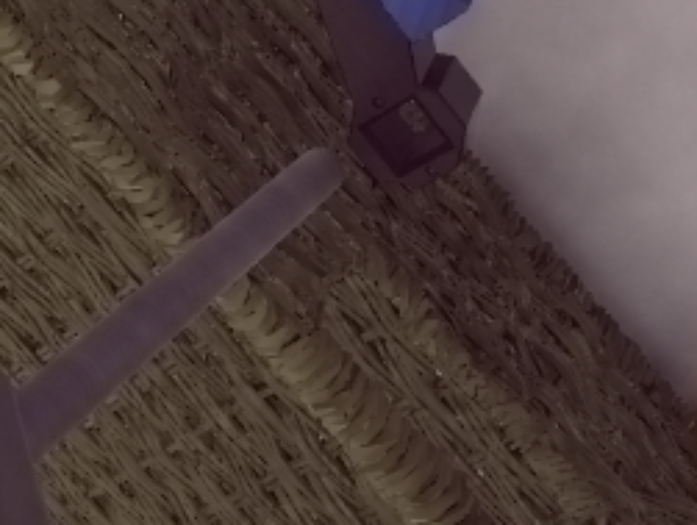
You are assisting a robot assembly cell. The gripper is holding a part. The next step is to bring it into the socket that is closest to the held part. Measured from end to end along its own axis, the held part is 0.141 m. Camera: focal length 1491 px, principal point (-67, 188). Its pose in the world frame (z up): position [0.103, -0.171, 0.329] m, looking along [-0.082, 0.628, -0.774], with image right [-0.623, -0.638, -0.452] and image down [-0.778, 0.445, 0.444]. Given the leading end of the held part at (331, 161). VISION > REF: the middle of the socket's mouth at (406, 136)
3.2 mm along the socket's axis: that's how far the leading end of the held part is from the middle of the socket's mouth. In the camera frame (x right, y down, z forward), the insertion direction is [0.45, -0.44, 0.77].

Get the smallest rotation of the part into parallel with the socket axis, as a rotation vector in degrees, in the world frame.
[0, -10, 0]
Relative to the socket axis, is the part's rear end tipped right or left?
Left
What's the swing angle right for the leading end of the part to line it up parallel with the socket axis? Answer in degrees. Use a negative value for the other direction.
-8
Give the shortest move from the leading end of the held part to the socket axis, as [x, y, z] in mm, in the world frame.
[-2.8, -8.7, 0.0]
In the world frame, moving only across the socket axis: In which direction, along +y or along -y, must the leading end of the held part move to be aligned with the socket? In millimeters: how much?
8.7 mm -y
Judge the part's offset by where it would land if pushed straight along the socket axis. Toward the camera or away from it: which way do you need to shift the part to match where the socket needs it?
Toward
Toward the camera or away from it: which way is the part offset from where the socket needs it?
Away
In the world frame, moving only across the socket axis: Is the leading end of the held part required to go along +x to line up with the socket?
No
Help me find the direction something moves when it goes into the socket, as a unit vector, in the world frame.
[0.00, 0.00, -1.00]
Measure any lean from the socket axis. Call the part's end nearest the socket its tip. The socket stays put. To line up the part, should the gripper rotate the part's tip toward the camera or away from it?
Rotate the tip 5° toward the camera.
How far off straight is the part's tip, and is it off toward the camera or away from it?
5°, away from the camera
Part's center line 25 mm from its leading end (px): (258, 225)
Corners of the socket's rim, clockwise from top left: (363, 127), (413, 98), (449, 146), (399, 173)
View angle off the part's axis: 26°
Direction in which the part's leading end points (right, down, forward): [0.55, -0.31, 0.78]
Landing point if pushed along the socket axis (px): (337, 151)
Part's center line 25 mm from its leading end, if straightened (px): (278, 254)
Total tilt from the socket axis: 10°
